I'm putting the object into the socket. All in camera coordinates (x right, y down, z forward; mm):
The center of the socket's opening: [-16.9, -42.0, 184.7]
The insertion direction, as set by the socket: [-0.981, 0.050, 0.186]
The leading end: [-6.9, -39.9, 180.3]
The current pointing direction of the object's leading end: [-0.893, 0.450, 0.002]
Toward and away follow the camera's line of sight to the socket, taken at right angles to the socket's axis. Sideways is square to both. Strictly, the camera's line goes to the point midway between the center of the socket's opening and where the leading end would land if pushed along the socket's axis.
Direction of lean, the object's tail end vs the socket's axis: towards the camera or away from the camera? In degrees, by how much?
16 deg away
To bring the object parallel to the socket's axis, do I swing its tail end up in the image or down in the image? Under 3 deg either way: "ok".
Down
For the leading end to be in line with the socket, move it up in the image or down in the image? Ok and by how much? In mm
2 mm up
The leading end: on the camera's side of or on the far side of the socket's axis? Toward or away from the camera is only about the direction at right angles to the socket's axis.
Camera's side
